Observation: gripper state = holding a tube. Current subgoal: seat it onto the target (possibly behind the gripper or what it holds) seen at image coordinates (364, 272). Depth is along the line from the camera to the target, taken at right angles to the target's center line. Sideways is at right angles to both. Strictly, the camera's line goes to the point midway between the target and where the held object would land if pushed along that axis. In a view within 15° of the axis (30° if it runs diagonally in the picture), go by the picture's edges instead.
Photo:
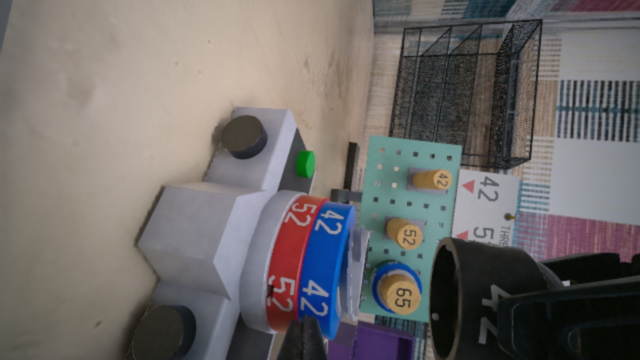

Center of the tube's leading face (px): (441, 297)
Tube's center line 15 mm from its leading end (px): (481, 305)
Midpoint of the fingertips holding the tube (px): (471, 304)
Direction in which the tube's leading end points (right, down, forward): [-0.97, -0.12, 0.23]
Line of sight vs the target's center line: 88°
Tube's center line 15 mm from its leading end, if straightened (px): (481, 306)
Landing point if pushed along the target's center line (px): (362, 280)

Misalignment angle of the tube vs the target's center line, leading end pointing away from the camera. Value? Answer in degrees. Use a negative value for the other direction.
-1
